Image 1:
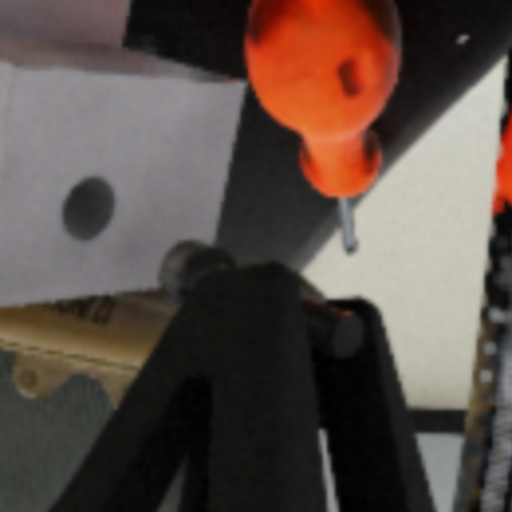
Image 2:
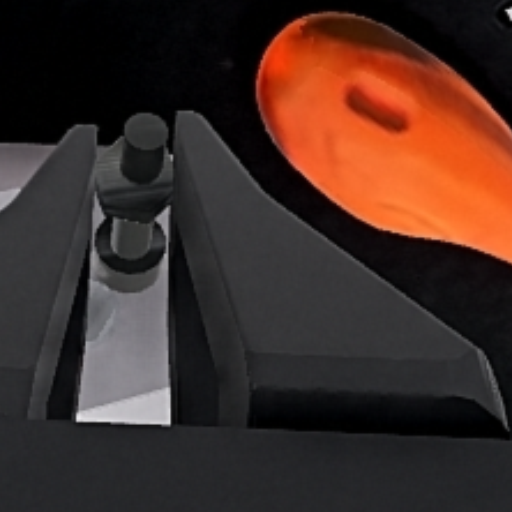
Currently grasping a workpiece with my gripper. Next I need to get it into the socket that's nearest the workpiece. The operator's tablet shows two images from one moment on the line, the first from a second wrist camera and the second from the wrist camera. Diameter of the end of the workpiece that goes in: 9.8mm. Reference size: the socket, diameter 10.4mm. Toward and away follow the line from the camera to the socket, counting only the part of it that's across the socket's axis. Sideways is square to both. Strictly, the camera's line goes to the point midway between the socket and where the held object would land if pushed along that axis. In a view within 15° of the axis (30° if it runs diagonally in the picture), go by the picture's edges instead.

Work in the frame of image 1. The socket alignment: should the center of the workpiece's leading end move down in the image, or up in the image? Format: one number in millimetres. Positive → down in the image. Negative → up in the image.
-2.4
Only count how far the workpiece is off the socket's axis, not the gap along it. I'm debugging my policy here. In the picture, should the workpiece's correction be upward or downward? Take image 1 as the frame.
Upward
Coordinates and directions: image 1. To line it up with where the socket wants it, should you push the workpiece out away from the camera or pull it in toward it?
Pull in
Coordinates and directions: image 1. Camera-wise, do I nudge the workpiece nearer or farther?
nearer
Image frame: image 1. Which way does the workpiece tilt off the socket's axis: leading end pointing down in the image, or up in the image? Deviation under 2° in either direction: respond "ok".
Down
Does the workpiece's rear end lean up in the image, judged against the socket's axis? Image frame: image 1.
Yes
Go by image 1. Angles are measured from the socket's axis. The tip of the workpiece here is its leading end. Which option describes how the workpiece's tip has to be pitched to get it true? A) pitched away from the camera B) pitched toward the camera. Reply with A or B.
B
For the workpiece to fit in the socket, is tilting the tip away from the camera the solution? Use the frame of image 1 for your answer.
No
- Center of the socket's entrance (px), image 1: (89, 208)
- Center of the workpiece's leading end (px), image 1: (184, 271)
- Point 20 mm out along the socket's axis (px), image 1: (178, 250)
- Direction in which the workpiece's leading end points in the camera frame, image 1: [-0.62, -0.26, 0.74]
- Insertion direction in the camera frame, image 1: [-0.72, -0.36, 0.60]
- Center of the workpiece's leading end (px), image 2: (127, 263)
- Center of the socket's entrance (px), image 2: (80, 308)
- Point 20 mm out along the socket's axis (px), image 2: (113, 249)
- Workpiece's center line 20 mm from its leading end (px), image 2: (137, 186)
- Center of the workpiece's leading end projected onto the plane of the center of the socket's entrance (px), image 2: (91, 325)
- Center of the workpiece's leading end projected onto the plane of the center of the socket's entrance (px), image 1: (90, 226)
